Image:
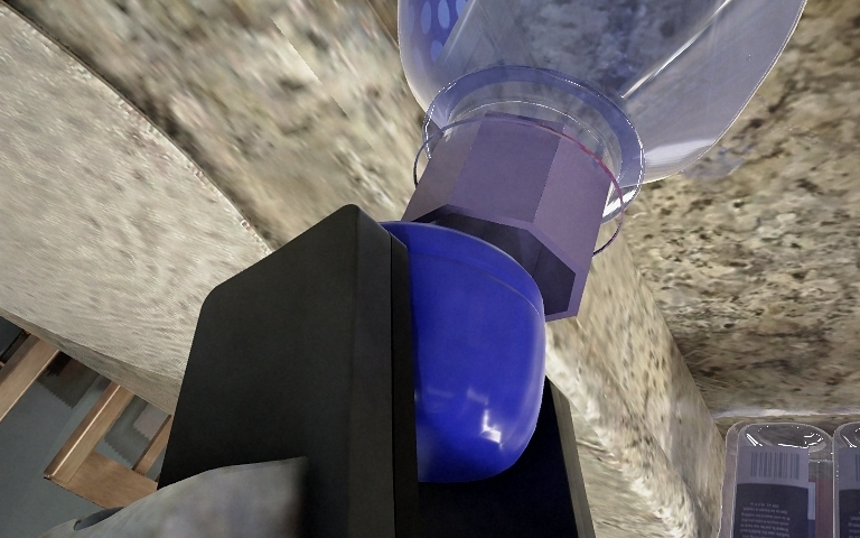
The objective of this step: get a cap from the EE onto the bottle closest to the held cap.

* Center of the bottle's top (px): (488, 272)
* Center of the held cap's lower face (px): (420, 292)
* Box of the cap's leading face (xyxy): [300, 215, 543, 347]
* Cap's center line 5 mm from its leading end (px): (414, 326)
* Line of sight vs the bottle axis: 58°
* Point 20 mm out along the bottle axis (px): (439, 411)
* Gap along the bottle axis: 6 mm
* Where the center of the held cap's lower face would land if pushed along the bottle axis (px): (436, 253)
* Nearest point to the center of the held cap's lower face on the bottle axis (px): (474, 312)
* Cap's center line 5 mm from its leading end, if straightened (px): (406, 325)
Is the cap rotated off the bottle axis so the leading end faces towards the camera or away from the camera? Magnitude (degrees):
Away, 3°
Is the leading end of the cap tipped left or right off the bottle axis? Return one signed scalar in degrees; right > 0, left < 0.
-11
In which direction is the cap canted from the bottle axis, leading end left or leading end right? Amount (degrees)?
Left, 11°
